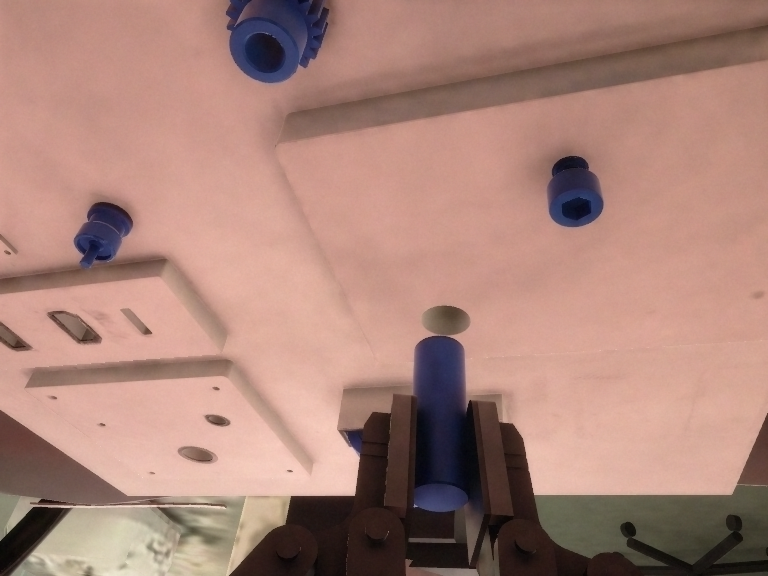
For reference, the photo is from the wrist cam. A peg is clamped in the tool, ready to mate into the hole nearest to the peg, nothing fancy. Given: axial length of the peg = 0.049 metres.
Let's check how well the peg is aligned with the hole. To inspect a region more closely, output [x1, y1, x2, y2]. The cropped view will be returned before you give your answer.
[190, 150, 590, 550]
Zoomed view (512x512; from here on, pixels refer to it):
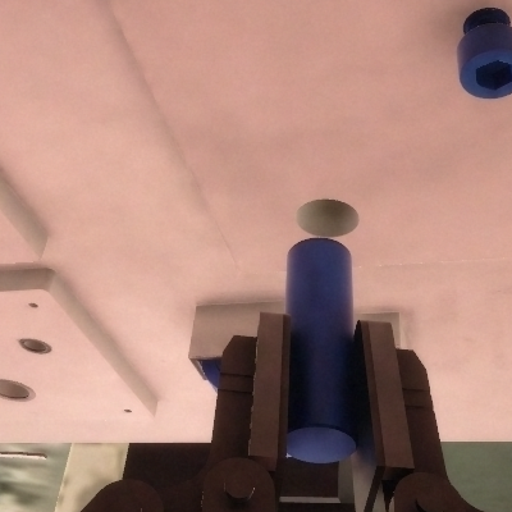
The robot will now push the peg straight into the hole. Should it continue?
No. Tilt the peg's rear end 6° away from the camera, pivoting on its leading end. Shift the peg 1.6 mm right and 8.0 mm away from the camera. Then push it straight in.
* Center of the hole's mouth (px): [327, 219]
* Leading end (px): [319, 257]
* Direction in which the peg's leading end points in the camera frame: [0.07, -0.69, 0.72]
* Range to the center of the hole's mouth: 20.7 cm
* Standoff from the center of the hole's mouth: 18.0 mm
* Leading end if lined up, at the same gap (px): [324, 275]
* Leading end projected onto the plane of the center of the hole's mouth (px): [321, 200]
